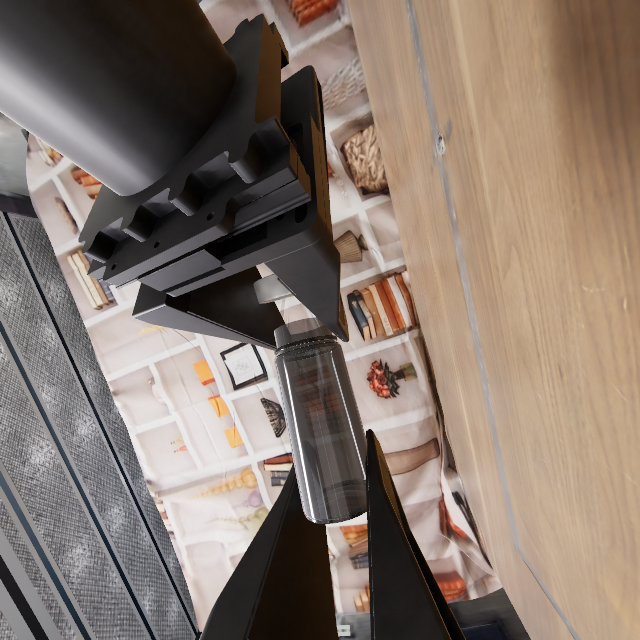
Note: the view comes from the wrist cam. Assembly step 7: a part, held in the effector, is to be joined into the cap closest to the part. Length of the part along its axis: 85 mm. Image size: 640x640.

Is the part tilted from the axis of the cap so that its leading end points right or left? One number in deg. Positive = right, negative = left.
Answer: 3

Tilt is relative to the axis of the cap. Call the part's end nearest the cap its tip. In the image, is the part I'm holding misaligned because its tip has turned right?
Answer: Yes

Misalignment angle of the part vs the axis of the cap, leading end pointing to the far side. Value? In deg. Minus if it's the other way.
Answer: 18

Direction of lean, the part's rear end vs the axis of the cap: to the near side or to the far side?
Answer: Near side
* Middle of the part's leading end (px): [301, 326]
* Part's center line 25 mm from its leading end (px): [312, 372]
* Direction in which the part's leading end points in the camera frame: [-0.24, -0.94, 0.24]
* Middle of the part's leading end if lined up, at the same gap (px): [301, 326]
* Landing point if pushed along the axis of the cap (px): [292, 294]
